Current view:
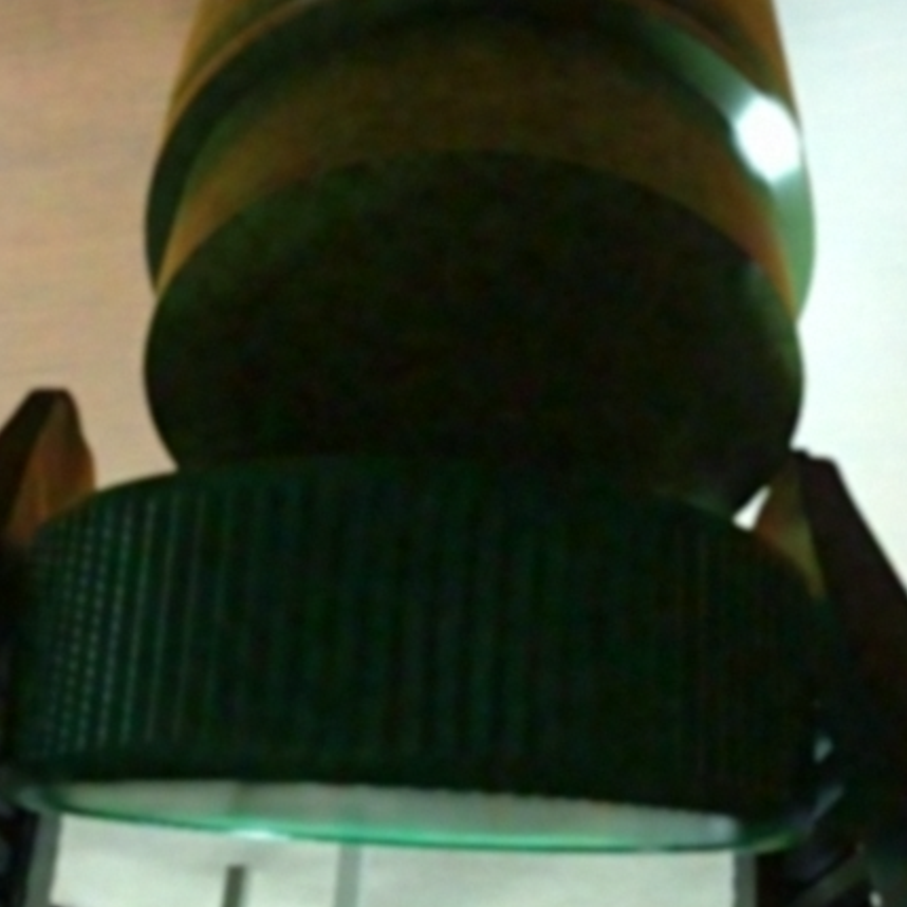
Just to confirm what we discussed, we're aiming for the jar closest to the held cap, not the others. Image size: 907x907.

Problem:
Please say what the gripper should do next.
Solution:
Swing the held cap's tail end 17° to the near side, pivoting on its leading end. Move the held cap 0.0037 m right and 0.0069 m to the near side. Then slide it straight on.
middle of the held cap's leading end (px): (422, 598)
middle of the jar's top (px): (472, 428)
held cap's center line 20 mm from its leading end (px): (408, 826)
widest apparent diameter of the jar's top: 670 px
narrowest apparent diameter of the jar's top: 448 px
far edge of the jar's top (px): (458, 602)
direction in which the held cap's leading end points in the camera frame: [0.05, -0.95, 0.30]
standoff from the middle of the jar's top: 0.0143 m
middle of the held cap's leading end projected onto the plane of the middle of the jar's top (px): (431, 473)
